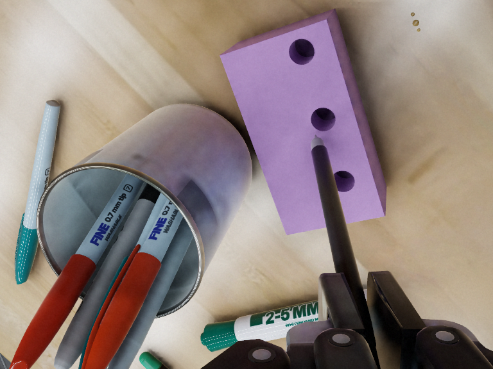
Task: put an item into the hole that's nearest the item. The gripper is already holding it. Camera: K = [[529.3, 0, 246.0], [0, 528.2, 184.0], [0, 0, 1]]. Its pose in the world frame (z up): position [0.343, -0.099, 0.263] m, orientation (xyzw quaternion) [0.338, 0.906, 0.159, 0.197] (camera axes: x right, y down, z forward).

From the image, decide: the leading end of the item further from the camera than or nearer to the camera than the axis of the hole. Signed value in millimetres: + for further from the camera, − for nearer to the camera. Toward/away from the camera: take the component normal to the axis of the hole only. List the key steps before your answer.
Leading end at (315, 135), hole at (323, 119)
Gap along the axis ≈ 0.7 mm
Pushed straight in, it lands at (315, 134)
Its miss has a component of 16.9 px further from the camera
Scale that way ≈ 2.08 px/mm
Offset = 16.9 / 2.08 = 8.1 mm
Final answer: 8.1
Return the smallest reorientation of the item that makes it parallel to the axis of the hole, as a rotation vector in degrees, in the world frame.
[17, 4, 0]
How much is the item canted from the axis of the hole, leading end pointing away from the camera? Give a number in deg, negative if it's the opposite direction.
-4
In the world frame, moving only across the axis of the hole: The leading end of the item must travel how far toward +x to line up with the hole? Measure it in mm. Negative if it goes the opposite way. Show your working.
Move to the right ≈ 0.6 mm, along [-0.48, 0.88, 0.00]
Move further from the camera ≈ -8.1 mm, along [0.88, 0.48, 0.00]
x: 0.6 × -0.48 + -8.1 × 0.88 = -7.4 mm
Final answer: -7.4
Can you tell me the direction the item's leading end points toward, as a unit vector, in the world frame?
[0.07, -0.29, -0.95]
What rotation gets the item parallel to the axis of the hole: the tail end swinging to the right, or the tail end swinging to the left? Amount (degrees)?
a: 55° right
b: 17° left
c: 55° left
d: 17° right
b
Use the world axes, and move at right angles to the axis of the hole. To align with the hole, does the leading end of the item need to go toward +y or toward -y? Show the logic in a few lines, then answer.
Move to the right ≈ 0.6 mm, along [-0.48, 0.88, 0.00]
Move further from the camera ≈ -8.1 mm, along [0.88, 0.48, 0.00]
y: 0.6 × 0.88 + -8.1 × 0.48 = -3.4 mm
Final answer: -y
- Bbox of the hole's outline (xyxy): [310, 107, 335, 131]
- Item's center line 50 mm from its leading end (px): (330, 199)
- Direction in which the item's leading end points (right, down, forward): [-0.01, -0.57, 0.82]
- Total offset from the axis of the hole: 8.1 mm
